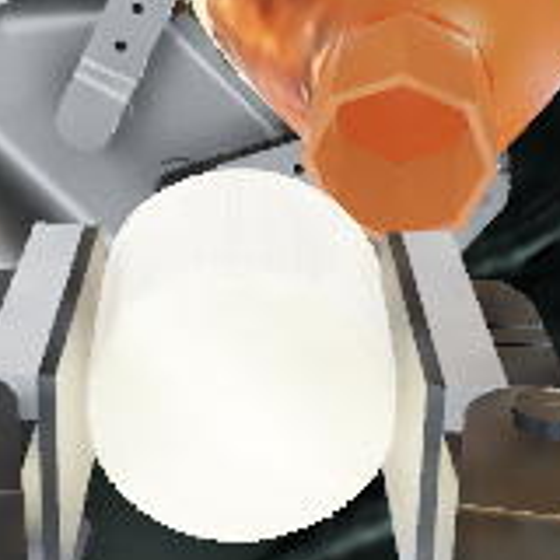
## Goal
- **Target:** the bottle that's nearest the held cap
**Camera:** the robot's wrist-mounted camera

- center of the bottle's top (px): (398, 164)
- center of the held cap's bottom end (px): (244, 297)
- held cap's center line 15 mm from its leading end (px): (243, 362)
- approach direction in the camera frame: [0.17, -0.45, 0.88]
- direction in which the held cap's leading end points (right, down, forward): [0.06, -0.36, 0.93]
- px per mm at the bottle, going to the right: 8.1
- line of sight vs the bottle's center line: 27 deg
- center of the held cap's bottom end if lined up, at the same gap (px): (389, 293)
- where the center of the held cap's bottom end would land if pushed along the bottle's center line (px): (273, 169)
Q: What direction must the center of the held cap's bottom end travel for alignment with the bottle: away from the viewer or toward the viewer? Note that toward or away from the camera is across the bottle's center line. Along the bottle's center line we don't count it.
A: toward
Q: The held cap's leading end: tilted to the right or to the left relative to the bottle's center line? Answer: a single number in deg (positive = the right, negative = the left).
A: -6
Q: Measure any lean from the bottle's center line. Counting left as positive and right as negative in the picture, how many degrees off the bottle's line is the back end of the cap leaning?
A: -6°
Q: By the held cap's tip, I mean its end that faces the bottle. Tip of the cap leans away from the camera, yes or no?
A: Yes
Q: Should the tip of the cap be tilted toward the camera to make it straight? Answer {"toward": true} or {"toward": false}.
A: {"toward": true}
